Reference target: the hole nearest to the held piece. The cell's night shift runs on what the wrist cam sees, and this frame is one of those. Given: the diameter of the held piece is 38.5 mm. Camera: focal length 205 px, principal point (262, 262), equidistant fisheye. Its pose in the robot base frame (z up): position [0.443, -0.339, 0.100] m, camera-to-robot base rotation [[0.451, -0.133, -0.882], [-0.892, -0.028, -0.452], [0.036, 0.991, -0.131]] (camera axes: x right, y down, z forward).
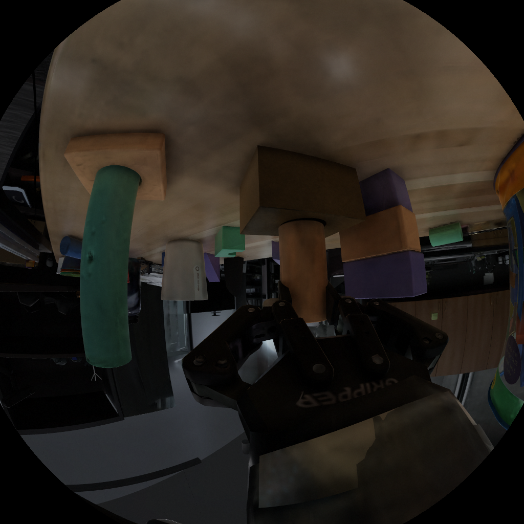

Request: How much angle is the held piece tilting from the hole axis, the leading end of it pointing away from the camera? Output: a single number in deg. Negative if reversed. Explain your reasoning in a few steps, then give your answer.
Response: If it were straight, the held piece would be seen about 73° from end-on
It's seen about 73° from end-on
Its back end leans 73 - 73 = 0°
Answer: 0

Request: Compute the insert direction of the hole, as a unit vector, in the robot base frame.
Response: [0.00, 0.00, -1.00]

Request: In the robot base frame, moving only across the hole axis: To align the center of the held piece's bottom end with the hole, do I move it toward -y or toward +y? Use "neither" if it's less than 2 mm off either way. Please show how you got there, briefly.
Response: Move to the right ≈ 1.8 mm, along [0.63, -0.78, 0.00]
Move further from the camera ≈ -1.8 mm, along [-0.78, -0.63, 0.00]
y: 1.8 × -0.78 + -1.8 × -0.63 = -0.3 mm
Answer: neither

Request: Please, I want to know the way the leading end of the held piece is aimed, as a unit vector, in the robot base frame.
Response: [0.01, -0.01, -1.00]

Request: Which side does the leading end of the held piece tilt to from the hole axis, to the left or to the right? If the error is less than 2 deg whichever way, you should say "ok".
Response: ok

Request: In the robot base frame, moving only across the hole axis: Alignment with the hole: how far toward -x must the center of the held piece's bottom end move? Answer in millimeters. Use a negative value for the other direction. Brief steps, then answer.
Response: Move to the right ≈ 1.8 mm, along [0.63, -0.78, 0.00]
Move further from the camera ≈ -1.8 mm, along [-0.78, -0.63, 0.00]
x: 1.8 × 0.63 + -1.8 × -0.78 = 2.5 mm
Answer: -2.5
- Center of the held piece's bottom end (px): (301, 227)
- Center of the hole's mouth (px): (303, 225)
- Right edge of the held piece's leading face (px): (323, 225)
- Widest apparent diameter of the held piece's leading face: 45 px
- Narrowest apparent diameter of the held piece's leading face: 13 px
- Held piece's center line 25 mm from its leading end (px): (302, 256)
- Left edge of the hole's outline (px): (279, 227)
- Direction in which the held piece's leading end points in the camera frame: [-0.02, -0.99, 0.13]
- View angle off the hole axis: 73 deg

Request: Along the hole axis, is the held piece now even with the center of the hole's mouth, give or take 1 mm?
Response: Yes
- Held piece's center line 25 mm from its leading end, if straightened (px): (303, 256)
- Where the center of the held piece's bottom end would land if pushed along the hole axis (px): (301, 226)
